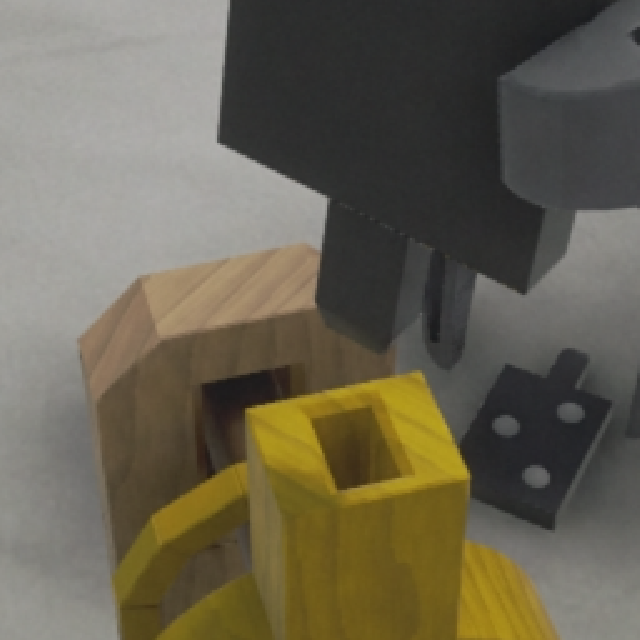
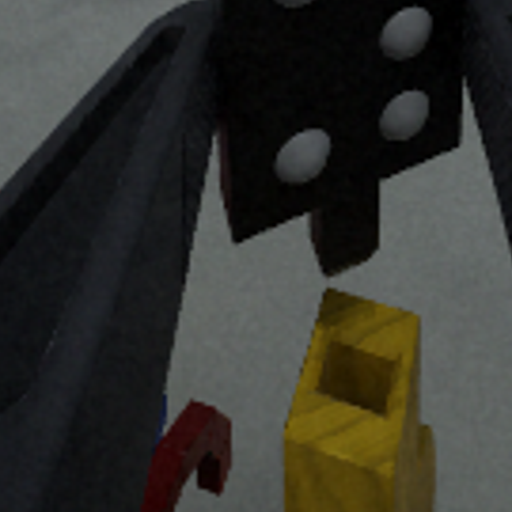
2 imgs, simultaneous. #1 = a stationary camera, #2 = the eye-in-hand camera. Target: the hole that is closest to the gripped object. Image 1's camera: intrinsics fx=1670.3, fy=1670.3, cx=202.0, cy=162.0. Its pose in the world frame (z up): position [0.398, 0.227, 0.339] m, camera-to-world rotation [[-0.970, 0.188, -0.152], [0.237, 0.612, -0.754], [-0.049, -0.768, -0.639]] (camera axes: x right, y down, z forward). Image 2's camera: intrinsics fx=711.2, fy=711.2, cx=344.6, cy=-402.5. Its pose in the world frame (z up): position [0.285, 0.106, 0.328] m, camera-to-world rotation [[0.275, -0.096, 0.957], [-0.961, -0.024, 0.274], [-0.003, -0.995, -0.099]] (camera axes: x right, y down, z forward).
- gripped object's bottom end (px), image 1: (362, 334)
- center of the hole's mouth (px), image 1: (355, 440)
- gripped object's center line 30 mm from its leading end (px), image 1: (410, 42)
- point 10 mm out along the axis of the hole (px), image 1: (356, 367)
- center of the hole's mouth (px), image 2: (356, 369)
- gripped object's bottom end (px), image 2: (344, 258)
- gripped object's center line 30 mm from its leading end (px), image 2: (343, 69)
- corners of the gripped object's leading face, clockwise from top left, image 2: (313, 253), (362, 231), (375, 262), (324, 286)
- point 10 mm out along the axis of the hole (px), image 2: (355, 301)
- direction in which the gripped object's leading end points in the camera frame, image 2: [0.00, 0.97, 0.23]
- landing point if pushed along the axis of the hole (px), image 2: (344, 365)
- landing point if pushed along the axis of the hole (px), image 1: (360, 452)

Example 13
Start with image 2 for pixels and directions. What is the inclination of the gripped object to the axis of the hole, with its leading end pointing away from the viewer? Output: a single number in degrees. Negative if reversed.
8

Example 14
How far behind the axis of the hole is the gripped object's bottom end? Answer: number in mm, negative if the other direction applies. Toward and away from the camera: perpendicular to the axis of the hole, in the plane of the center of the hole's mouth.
0.4

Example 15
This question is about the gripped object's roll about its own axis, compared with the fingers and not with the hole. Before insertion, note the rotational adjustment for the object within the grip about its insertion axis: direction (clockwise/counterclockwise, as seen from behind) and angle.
Clockwise, 21°

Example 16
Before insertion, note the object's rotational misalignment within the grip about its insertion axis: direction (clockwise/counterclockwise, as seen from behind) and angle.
Counterclockwise, 21°

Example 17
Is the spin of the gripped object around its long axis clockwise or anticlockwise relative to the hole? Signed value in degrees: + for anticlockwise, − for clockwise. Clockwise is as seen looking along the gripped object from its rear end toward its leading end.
38

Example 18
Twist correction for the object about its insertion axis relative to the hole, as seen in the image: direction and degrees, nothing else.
clockwise 38°
